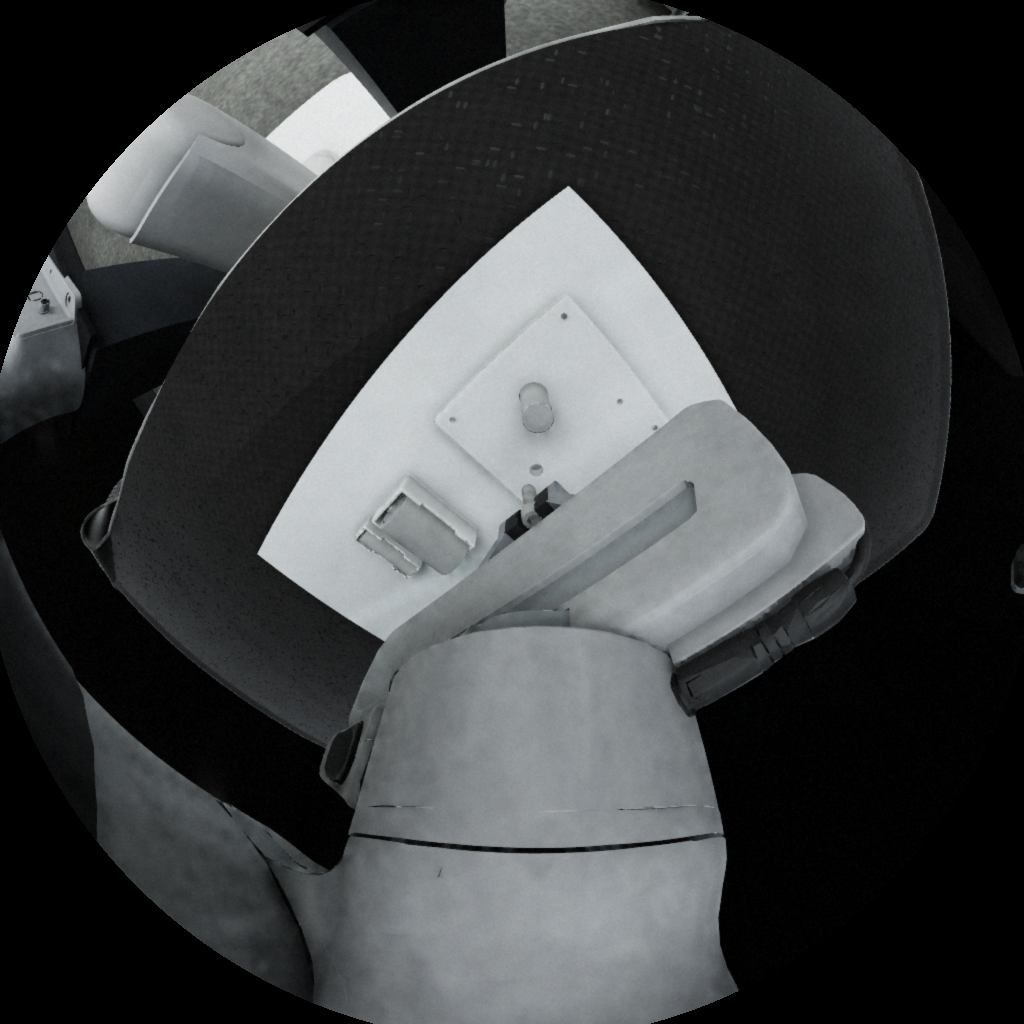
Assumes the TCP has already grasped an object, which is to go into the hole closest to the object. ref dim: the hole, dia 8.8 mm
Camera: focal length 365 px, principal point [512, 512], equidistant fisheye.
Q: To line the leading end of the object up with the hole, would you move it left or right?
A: Right
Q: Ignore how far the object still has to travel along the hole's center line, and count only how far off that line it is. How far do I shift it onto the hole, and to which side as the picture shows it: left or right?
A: 6 mm to the right
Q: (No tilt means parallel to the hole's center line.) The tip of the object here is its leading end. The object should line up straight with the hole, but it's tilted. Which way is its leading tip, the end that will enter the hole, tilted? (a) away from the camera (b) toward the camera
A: b
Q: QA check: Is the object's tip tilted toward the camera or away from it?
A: The tip is tilted 4.8° toward the camera.
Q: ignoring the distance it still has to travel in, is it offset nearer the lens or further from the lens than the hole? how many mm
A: nearer the lens, 2 mm
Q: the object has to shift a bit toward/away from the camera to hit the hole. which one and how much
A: away, 2 mm
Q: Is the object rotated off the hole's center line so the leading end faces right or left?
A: Left
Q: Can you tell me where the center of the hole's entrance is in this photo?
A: [536, 470]
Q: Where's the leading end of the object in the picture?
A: [528, 489]
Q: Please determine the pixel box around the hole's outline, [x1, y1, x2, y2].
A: [529, 464, 543, 476]
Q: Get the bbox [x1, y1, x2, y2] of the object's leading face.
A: [521, 483, 535, 495]
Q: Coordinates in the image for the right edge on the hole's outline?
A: [543, 469]
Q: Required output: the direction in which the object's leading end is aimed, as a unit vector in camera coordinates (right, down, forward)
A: [-0.07, -0.61, 0.79]
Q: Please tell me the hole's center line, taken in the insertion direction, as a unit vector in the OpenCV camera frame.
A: [0.00, -0.55, 0.84]
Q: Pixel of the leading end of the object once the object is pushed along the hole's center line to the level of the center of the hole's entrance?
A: [526, 468]
